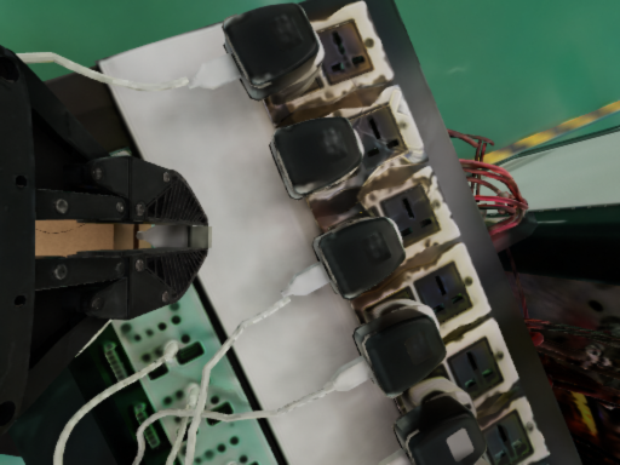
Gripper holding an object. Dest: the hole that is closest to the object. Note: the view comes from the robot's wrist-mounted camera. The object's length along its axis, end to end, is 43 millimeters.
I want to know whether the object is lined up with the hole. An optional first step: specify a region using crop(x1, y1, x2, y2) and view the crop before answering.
crop(110, 160, 250, 300)
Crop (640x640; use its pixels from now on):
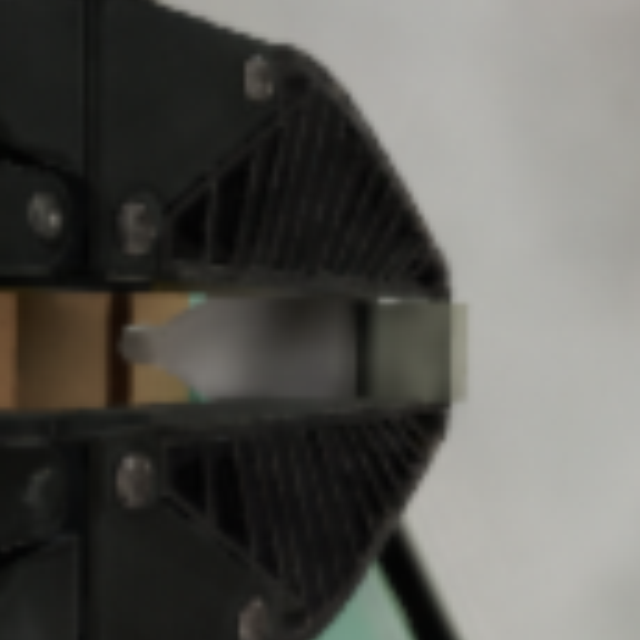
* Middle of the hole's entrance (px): x=119, y=357
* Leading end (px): x=132, y=344
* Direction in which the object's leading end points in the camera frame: [-0.99, -0.02, 0.14]
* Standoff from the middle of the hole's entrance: 3.6 mm
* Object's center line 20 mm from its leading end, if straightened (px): x=303, y=346
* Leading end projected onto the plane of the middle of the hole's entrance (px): x=100, y=344
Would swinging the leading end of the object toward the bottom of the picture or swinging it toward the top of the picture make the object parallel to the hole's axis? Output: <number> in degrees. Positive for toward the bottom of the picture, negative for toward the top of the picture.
+1
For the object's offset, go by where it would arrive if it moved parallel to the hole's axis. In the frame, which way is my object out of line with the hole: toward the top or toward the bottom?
top
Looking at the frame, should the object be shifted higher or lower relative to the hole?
Lower
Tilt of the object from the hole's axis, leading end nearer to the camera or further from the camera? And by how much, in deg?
22° further
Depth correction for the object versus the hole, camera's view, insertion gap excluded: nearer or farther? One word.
farther
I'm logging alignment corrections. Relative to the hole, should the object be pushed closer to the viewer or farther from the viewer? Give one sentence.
It should be pushed farther from the viewer.
